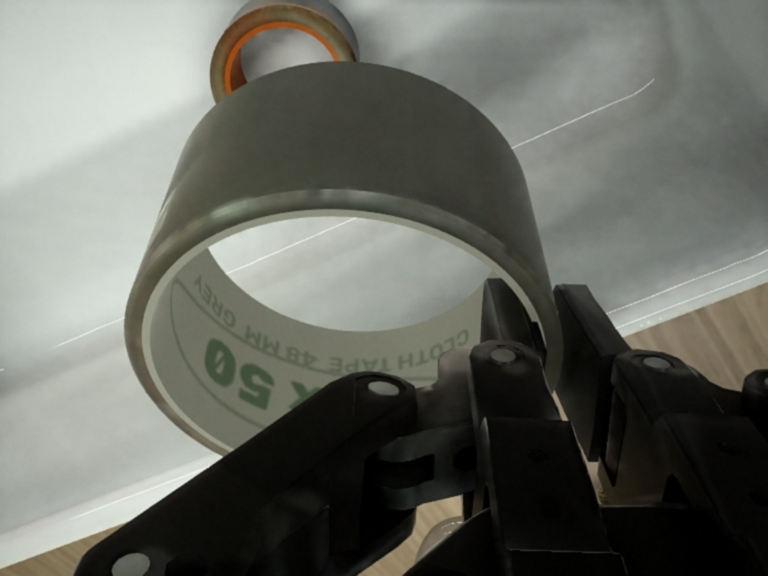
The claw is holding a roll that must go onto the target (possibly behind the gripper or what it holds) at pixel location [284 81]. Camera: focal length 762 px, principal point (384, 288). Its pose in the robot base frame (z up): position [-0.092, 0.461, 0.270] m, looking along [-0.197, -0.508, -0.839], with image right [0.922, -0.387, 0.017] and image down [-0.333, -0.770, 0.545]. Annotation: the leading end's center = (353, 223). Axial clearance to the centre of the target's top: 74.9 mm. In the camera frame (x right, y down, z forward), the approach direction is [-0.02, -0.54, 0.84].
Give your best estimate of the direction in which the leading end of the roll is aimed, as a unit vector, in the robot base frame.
[0.08, 0.14, -0.99]

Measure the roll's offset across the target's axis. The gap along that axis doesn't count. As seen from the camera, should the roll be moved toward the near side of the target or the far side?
near

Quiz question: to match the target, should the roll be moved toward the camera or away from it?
Toward it

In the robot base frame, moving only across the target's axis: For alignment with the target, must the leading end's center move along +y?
Yes

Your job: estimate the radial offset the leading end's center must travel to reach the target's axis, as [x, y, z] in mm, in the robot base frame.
[-17.0, 19.5, 0.0]

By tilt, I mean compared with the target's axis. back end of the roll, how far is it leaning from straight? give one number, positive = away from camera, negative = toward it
+9°

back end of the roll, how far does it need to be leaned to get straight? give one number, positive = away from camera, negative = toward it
-9°
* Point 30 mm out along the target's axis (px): (274, 115)
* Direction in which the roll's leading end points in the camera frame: [0.00, -0.67, 0.74]
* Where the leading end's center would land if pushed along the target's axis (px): (357, 115)
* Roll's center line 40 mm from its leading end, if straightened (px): (350, 316)
